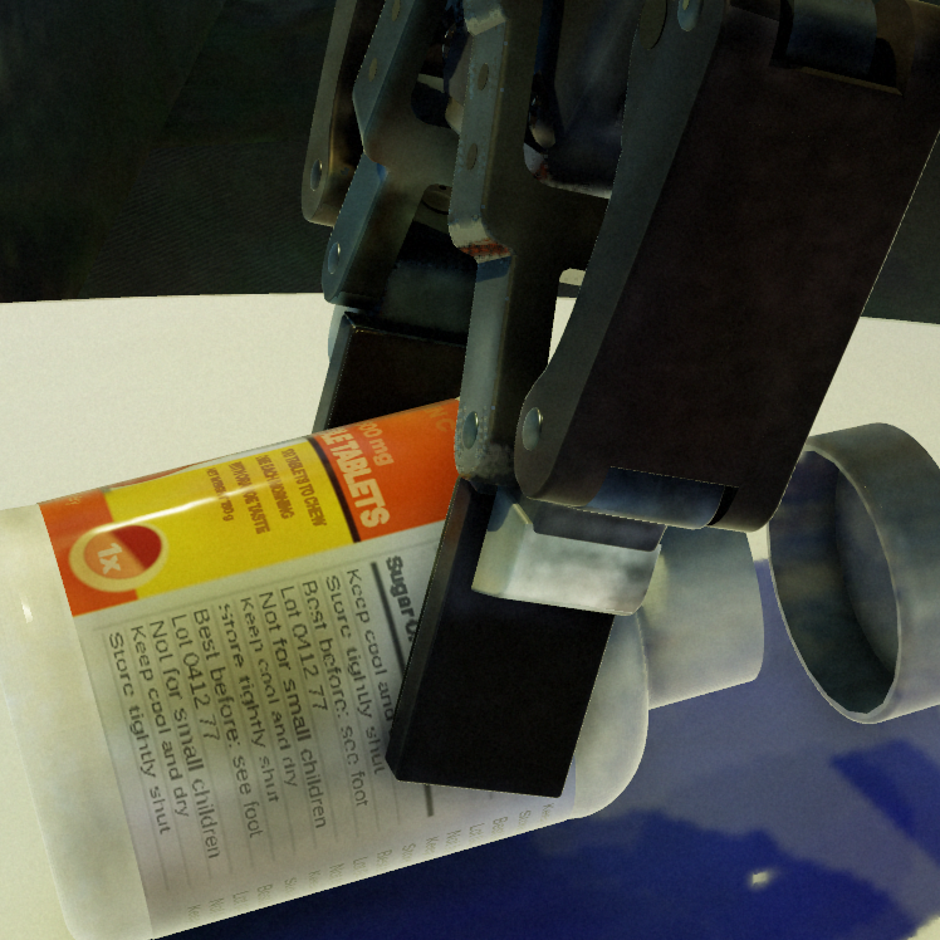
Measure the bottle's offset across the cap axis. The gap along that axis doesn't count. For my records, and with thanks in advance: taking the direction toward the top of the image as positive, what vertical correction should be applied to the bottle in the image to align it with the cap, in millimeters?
-7.5 mm
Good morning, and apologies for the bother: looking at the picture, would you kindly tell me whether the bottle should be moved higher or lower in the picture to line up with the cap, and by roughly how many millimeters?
Lower, by 7.5 mm
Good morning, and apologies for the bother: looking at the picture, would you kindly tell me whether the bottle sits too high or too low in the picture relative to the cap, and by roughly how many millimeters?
Too high, by 7.5 mm
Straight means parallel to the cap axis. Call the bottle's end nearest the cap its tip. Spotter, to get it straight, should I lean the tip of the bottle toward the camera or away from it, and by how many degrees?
Away from the camera, 8°
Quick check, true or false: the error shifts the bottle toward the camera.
True
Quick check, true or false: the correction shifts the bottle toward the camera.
False
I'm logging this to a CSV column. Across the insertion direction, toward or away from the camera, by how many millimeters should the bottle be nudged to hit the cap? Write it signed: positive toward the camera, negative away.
-6.2
